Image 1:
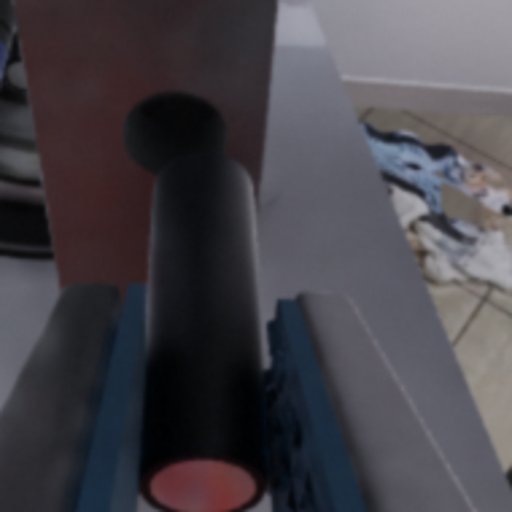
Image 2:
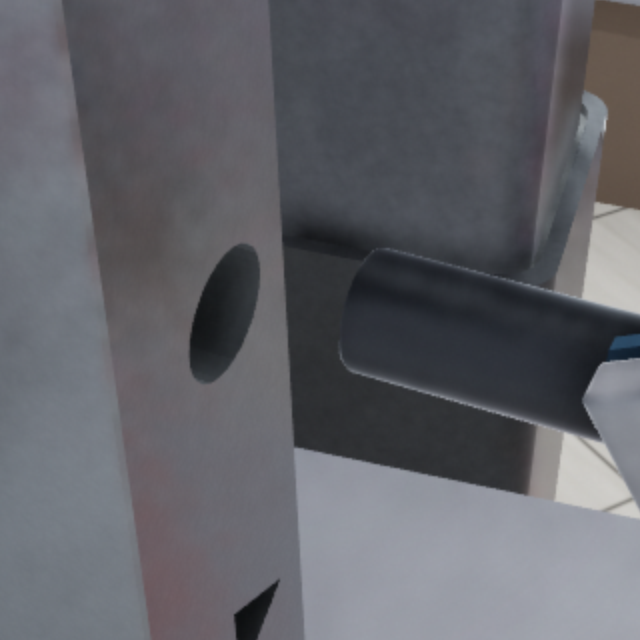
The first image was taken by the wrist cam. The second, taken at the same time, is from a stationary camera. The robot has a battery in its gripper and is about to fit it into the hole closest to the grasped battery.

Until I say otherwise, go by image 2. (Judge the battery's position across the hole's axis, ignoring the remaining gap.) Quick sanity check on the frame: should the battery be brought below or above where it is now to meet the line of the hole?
Below
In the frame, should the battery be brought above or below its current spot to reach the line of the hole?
Below
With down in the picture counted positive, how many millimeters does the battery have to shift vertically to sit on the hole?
5.1 mm
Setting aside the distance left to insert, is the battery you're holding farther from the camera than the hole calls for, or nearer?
Farther
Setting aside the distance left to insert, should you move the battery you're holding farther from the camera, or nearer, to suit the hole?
Nearer
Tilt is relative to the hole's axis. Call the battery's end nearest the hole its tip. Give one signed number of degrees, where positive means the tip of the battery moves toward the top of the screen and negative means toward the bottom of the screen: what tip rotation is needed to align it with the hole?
2
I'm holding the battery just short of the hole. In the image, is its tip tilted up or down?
Down
